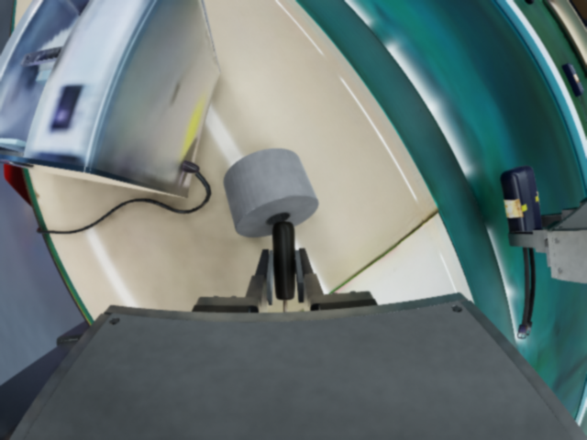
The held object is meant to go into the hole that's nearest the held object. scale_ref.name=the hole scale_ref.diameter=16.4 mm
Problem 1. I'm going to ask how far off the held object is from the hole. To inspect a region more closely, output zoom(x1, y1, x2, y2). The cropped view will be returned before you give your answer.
zoom(240, 180, 360, 300)
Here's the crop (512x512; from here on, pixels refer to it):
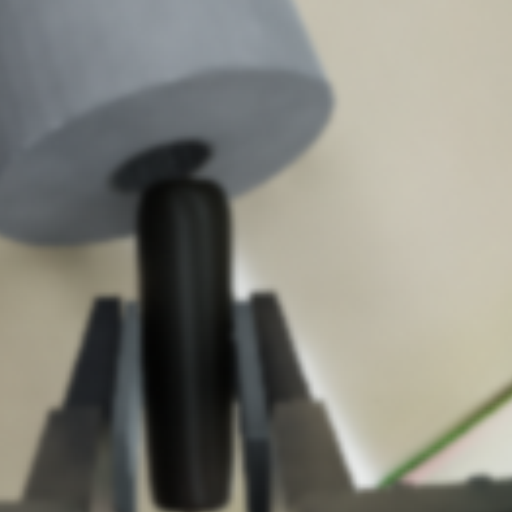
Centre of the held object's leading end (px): (183,181)
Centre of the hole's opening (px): (161,167)
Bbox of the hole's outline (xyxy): [112, 141, 210, 191]
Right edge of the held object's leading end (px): (224,180)
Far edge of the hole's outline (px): (167,184)
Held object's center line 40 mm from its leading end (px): (189,429)
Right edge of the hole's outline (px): (210,149)
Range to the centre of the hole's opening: 18.0 cm
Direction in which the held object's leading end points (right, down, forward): [-0.03, -0.99, 0.16]
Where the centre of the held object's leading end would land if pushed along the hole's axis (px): (177,167)
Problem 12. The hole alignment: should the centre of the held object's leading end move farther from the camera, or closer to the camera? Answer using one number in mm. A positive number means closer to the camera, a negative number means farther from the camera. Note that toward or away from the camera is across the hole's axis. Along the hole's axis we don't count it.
2.5
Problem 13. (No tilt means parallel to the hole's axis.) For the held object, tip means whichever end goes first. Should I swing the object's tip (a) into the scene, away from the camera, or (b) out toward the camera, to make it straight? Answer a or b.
a
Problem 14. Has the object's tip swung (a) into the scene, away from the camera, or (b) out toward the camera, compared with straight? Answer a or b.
b
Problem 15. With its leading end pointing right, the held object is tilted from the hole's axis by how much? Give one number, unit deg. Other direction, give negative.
18
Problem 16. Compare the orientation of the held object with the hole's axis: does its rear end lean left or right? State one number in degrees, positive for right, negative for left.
-18
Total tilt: 22°
